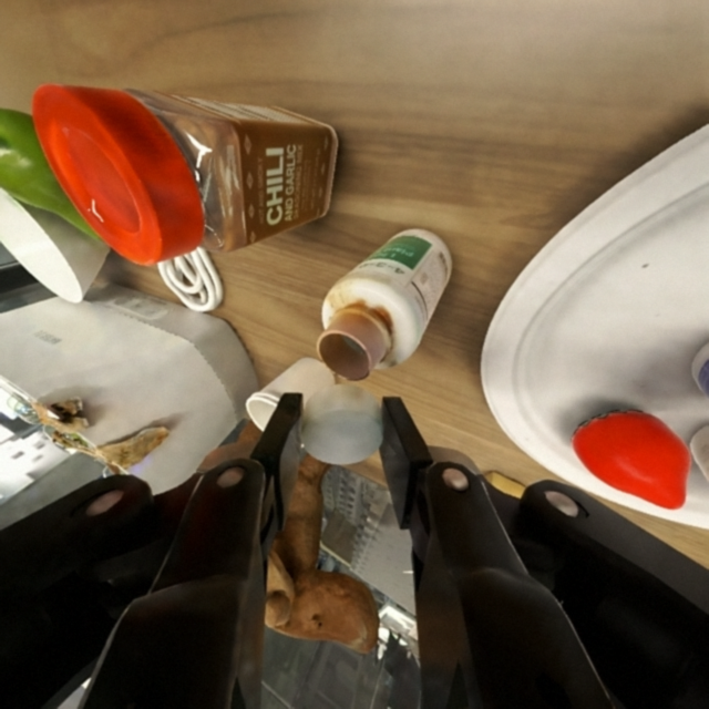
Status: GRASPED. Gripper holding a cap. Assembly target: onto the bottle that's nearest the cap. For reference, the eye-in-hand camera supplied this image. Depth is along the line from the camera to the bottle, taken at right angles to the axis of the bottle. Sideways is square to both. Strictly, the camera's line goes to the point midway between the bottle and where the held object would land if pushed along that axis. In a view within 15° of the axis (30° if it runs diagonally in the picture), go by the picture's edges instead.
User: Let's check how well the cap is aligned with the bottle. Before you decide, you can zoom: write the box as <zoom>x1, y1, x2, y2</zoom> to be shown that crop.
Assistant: <zoom>260, 280, 440, 460</zoom>
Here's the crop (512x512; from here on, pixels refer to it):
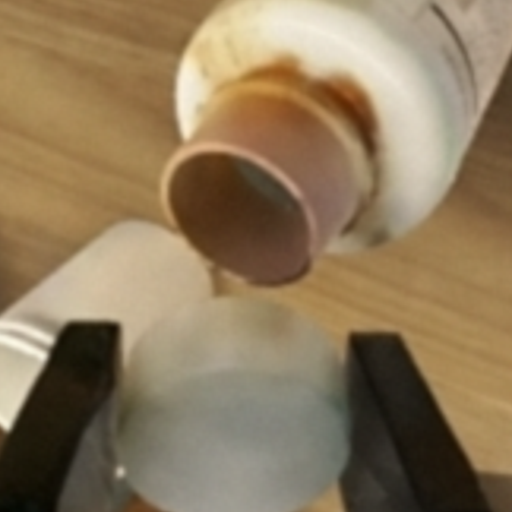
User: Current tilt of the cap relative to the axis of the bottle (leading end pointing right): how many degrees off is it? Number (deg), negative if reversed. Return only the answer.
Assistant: -22
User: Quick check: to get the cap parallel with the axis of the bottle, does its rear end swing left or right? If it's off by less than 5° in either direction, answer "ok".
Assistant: left
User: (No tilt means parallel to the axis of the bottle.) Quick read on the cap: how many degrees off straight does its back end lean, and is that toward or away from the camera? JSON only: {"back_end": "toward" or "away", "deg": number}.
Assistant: {"back_end": "toward", "deg": 19}
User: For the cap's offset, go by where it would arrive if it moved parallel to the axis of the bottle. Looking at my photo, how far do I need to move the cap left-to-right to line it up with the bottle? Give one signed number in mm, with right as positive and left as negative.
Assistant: -11 mm
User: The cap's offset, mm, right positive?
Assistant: 11 mm
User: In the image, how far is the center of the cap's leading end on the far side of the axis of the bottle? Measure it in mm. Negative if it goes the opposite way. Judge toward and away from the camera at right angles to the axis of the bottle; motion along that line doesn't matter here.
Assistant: 12
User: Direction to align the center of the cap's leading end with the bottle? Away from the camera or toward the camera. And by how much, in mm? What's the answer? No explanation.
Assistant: toward, 12 mm
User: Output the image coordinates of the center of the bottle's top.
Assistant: (236, 220)
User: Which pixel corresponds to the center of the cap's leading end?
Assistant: (234, 379)
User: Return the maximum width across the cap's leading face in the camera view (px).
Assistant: 219 px
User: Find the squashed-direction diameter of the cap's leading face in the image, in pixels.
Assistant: 158 px
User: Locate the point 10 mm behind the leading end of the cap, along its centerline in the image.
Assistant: (234, 444)
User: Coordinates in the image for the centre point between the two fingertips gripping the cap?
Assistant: (232, 388)
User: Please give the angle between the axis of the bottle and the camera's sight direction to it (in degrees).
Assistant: 48°
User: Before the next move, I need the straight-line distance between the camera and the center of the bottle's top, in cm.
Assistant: 9.1 cm
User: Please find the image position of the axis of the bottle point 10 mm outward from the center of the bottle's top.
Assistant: (196, 271)
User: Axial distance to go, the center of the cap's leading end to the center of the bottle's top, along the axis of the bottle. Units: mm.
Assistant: 11 mm
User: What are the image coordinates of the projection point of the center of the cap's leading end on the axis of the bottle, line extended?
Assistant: (190, 280)
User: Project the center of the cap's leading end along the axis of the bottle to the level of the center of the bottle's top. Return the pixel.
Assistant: (273, 316)
